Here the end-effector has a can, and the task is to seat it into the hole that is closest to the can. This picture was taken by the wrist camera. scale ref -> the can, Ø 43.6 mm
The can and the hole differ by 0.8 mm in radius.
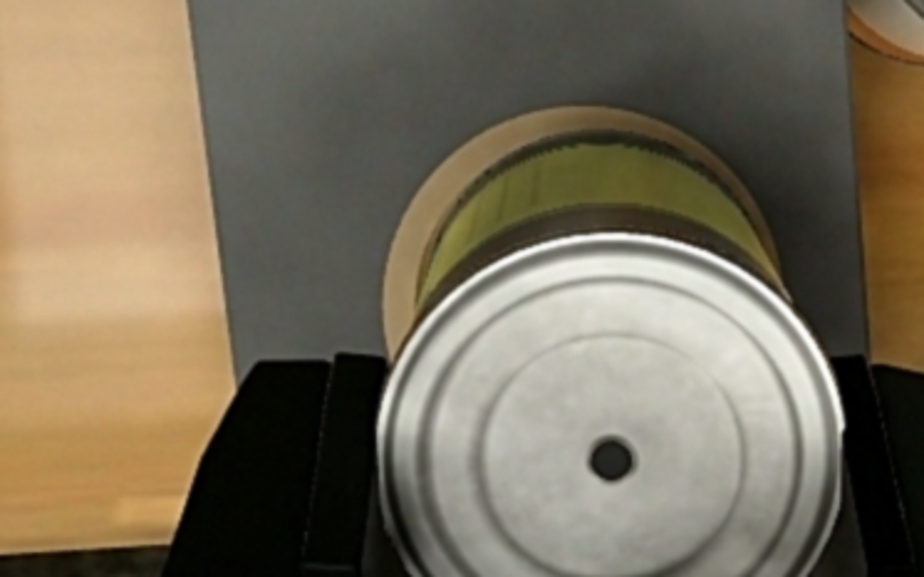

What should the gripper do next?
Tilt the can's rear end 7° up in the image, pivoting on its leading end. Shift the can 0.2 cm left and 0.3 cm down in the image. Then slide it straight in.

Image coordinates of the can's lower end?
[598, 298]

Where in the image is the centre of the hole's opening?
[583, 308]

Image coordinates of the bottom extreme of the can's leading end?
[598, 459]

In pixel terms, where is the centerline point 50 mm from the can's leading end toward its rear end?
[608, 425]

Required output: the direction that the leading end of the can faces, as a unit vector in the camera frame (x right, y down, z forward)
[-0.03, -0.27, 0.96]

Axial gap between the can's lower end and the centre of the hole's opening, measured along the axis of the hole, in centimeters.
Unclear when looking along the axis: roughly 0 to 2.2 cm. A side view would help.

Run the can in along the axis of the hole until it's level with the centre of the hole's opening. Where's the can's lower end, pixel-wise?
[598, 288]
